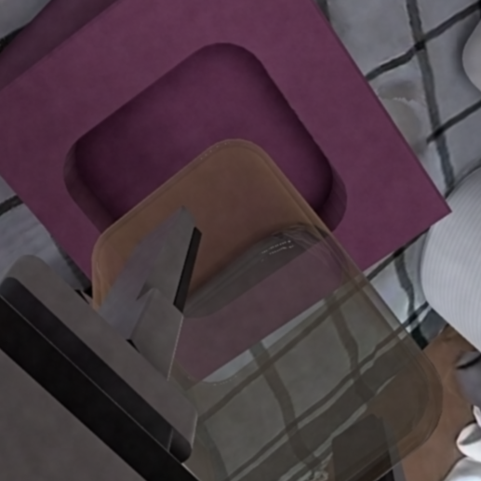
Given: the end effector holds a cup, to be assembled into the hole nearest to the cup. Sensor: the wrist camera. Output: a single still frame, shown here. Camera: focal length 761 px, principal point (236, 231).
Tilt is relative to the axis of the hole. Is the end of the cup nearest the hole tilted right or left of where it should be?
left
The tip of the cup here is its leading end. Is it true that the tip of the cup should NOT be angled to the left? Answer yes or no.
yes
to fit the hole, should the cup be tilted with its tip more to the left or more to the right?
right
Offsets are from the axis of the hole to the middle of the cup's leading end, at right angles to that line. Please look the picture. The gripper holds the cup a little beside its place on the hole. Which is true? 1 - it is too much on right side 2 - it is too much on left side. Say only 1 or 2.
1
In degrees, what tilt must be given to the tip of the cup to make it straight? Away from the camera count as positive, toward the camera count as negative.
-4°
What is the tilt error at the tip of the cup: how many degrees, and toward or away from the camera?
4° away from the camera
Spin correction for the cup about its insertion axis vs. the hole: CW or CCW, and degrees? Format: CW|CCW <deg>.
CW 2
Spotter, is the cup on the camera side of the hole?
No
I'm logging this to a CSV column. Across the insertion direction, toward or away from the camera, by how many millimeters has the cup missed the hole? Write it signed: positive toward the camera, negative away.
-25
